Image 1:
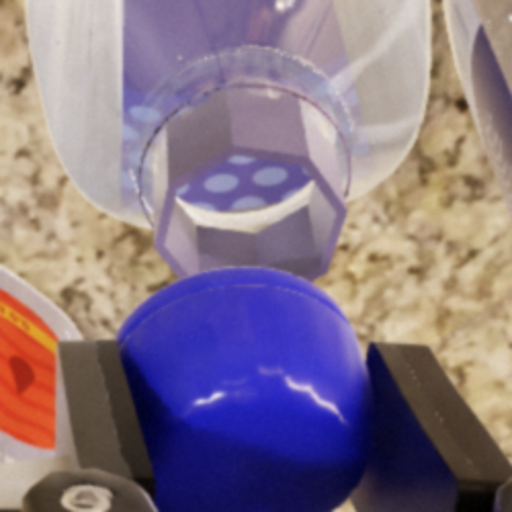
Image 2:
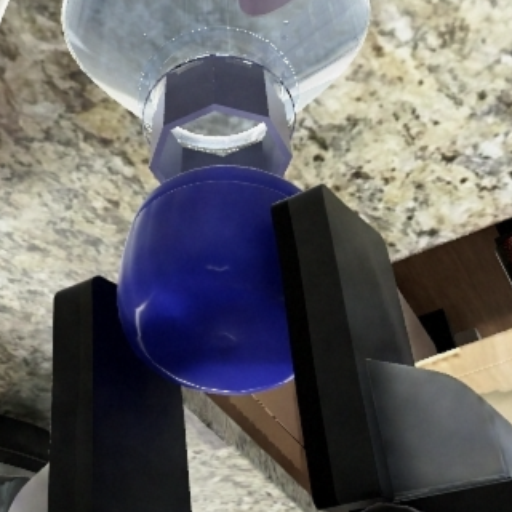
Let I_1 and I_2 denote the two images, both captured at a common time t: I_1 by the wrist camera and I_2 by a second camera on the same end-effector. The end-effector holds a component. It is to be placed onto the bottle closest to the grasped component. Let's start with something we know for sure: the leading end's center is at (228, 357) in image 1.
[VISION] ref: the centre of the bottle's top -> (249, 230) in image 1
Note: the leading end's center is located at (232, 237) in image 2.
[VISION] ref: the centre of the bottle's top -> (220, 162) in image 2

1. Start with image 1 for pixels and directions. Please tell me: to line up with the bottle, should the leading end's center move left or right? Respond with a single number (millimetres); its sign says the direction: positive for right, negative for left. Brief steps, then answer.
Leading end at (228, 357), bottle at (249, 230)
Gap along the axis ≈ 24.4 mm
Pushed straight on, it lands at (219, 248)
Its miss has a component of 31.7 px left
Scale that way ≈ 7.32 px/mm
Offset = 31.7 / 7.32 = 4.3 mm
Answer: +4.3

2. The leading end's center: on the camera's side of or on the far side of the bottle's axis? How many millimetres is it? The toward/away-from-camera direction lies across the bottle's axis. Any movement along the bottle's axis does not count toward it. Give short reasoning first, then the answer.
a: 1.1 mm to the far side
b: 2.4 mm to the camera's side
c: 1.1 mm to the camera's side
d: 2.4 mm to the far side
Image 1: leading end at (228, 357), bottle at (249, 230)
Image 2: leading end at (232, 237), bottle at (220, 162)
Let g be the gap along the axis, d the offset away from image 1's camera, and s the offset to the right in image 1
s ≈ -4.3 mm
In image 1 it looks 15.4 mm out along the axis: 0.55 g + 0.83 d + 0.02 s = 15.4
In image 2 it looks 11.8 mm out along the axis: 0.63 g - 0.56 d + 0.53 s = 11.8
Solving: g = 24.5 mm, d = 2.4 mm
Answer: d

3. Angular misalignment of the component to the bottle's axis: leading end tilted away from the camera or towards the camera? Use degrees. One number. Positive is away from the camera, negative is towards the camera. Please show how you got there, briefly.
If it were straight, the component would be seen about 38° from end-on
It's seen about 43° from end-on
Its rear end leans 43 - 38 = 5° away from the camera, so its leading end points towards the camera
Answer: -5

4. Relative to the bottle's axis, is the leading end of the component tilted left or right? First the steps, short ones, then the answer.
Leading end at (228, 357)
20 mm back along its center line: (250, 474)
If it were straight, that would be at (237, 465)
The difference has a component of 11.7 px right
At about 8.74 px/mm, that's 11.7 / 8.74 = 1.3 mm
Its rear end leans asin(1.3 / 20) = 4° that way, so its leading end points left
Answer: Left
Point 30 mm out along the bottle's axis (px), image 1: (265, 366)
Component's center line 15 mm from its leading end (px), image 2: (224, 311)
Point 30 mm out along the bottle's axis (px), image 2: (224, 285)
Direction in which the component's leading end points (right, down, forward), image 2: [0.10, -0.63, 0.77]
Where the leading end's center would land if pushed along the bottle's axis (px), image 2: (227, 142)
